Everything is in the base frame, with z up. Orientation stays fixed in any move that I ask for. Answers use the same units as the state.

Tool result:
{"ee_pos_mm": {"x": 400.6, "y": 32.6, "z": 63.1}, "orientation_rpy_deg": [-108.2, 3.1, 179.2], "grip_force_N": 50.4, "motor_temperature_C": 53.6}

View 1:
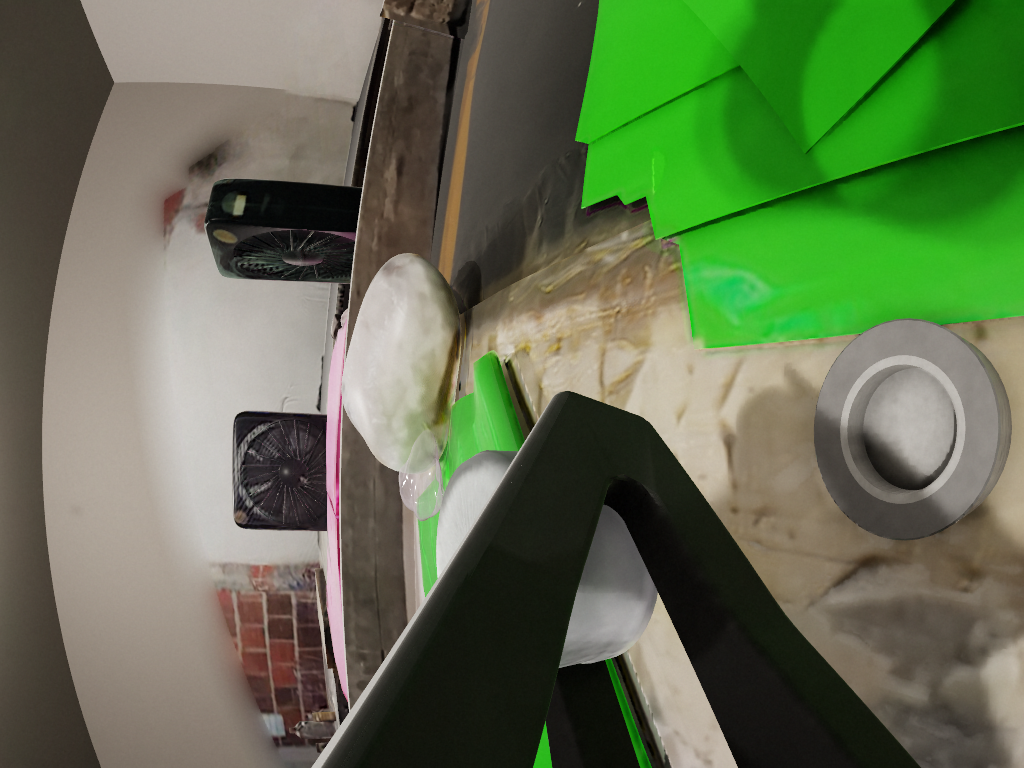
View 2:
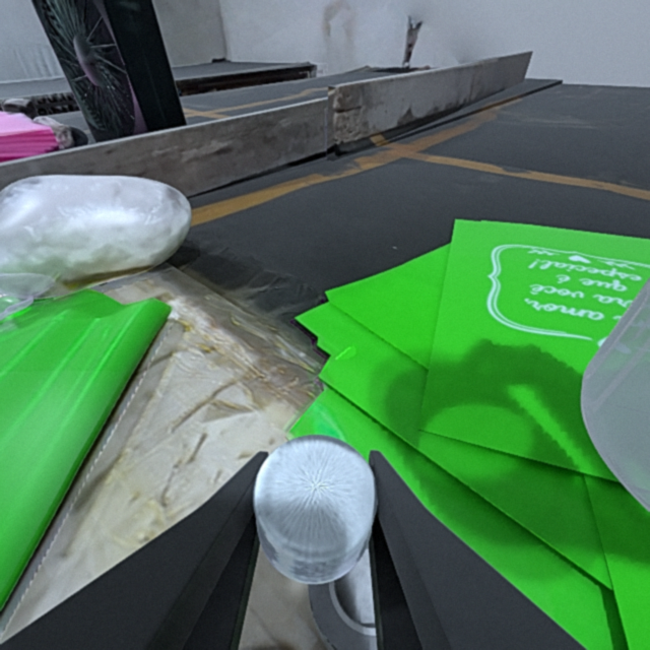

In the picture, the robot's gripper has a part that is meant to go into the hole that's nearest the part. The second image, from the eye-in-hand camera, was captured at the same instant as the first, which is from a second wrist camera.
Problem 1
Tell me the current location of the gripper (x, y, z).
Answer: {"x": 400.6, "y": 32.6, "z": 63.1}

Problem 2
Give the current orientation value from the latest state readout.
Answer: [-108.2, 3.1, 179.2]

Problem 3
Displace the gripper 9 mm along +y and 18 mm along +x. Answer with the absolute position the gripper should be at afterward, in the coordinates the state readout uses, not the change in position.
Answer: {"x": 418.6, "y": 41.6, "z": 63.1}
